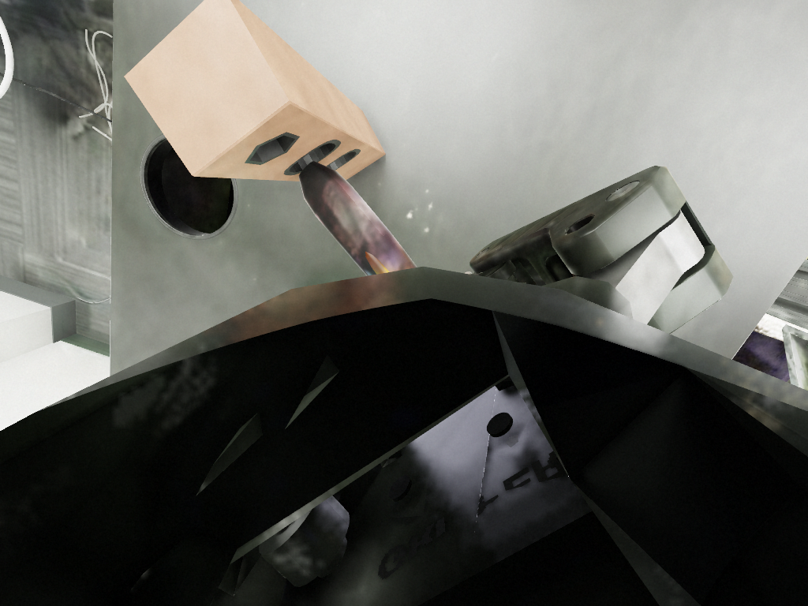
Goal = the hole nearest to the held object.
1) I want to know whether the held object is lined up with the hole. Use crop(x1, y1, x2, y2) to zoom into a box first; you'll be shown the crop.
crop(210, 130, 460, 380)
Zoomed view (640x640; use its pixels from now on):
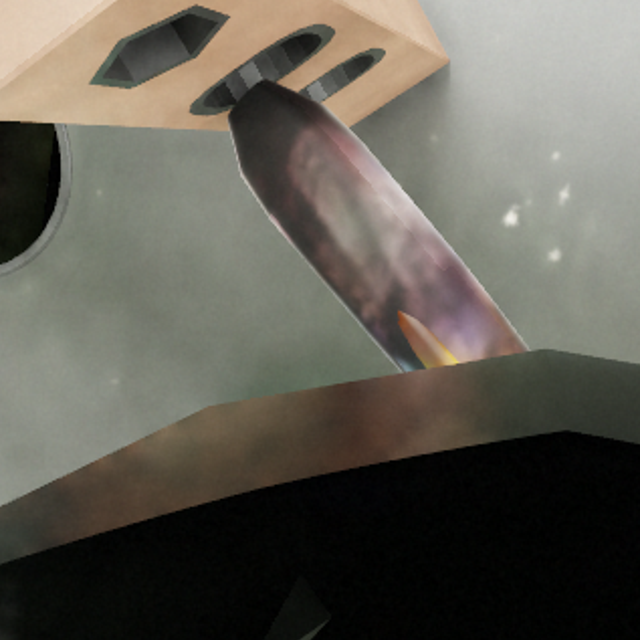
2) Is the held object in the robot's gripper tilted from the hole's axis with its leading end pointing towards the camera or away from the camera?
away
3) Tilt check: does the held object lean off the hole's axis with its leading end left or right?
left
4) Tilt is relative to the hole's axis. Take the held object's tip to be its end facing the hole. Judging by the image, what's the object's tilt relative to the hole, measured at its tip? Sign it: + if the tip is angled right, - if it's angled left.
-7°
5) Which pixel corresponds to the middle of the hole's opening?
[263, 71]
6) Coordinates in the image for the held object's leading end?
[251, 100]
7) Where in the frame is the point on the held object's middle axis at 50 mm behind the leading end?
[421, 317]
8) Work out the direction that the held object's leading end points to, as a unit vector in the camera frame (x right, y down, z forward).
[-0.62, -0.79, -0.04]
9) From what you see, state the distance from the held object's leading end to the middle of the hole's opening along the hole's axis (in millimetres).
2.0 mm
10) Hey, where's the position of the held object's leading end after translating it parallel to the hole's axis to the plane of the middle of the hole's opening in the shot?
[244, 90]
